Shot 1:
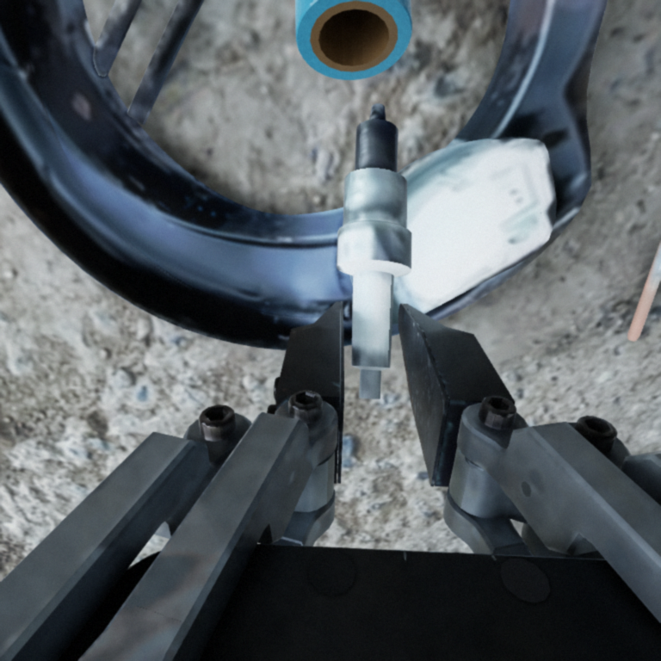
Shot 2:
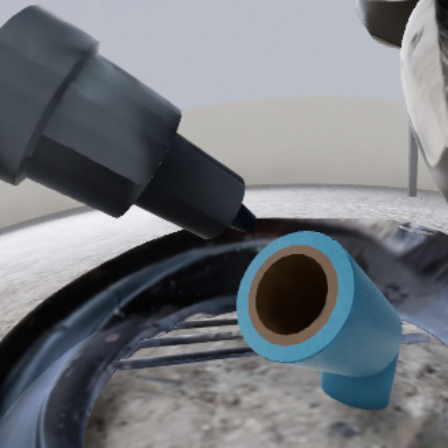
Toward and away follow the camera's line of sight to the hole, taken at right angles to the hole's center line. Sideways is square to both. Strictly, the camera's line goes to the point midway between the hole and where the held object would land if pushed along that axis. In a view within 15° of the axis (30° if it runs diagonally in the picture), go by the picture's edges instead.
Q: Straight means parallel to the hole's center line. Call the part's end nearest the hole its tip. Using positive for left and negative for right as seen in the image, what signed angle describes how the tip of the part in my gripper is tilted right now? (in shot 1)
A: -4°

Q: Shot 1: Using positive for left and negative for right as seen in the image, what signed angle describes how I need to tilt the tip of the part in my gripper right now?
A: 4°

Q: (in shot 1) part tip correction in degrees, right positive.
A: -4

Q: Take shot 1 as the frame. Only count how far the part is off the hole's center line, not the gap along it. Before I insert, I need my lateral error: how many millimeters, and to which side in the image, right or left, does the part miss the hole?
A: 6.7 mm, right

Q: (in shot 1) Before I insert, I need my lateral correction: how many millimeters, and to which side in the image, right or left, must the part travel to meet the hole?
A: 6.7 mm, left

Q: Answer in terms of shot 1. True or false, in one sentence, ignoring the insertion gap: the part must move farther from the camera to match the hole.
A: True, it must move farther from the camera.

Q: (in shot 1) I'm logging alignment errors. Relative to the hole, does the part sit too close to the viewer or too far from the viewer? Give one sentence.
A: It sits too close to the viewer.
